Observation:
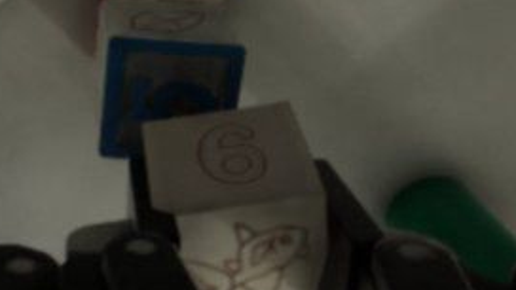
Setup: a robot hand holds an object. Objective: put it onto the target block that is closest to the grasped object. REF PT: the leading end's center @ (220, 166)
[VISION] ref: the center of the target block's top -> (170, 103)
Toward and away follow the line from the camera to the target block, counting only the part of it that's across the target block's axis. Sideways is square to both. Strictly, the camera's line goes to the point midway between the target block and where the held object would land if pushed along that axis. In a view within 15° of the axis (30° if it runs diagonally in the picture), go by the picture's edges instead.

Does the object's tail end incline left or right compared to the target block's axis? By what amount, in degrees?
left, 4 deg

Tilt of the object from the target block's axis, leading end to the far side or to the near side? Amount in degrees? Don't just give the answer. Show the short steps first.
If it were straight, the object would be seen about 31° from end-on
It's seen about 39° from end-on
Its tail end leans 39 - 31 = 8° to the far side, so its leading end points to the near side
Answer: near side, 8 deg

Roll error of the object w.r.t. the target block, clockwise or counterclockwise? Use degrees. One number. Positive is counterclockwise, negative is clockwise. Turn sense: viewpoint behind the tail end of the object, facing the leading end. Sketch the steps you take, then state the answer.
Across its leading end, its midline runs from (150, 176) to (291, 156)
Matched to the target block, that would run from (150, 161) to (289, 170)
So it's rolled about 15° counterclockwise
Answer: 15

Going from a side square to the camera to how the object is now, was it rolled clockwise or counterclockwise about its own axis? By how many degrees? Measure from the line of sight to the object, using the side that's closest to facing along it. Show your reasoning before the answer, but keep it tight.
Across its leading end, its midline runs from (150, 176) to (291, 156)
Square to the camera, that would run from (151, 181) to (290, 150)
So it's rolled about 6° clockwise
Answer: clockwise, 6 deg

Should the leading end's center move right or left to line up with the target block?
left

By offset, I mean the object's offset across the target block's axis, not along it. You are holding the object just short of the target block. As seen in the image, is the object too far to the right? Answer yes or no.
Yes

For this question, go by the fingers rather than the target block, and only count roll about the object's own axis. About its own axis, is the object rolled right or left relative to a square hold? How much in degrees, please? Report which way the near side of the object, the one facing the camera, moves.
left, 12 deg

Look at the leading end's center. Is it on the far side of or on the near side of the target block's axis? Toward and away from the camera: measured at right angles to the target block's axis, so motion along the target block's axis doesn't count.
far side

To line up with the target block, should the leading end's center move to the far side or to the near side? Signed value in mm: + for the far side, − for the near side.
-13.2

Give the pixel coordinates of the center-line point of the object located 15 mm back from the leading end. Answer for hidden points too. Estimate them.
(232, 213)

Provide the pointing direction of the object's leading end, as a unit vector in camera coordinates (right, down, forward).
[0.01, -0.52, 0.85]

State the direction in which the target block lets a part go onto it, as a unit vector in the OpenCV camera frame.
[0.00, -0.38, 0.92]

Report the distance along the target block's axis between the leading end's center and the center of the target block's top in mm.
9.5 mm

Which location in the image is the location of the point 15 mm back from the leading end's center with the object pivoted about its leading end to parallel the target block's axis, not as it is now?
(234, 203)

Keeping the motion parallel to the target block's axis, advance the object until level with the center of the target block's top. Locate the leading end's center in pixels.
(212, 145)
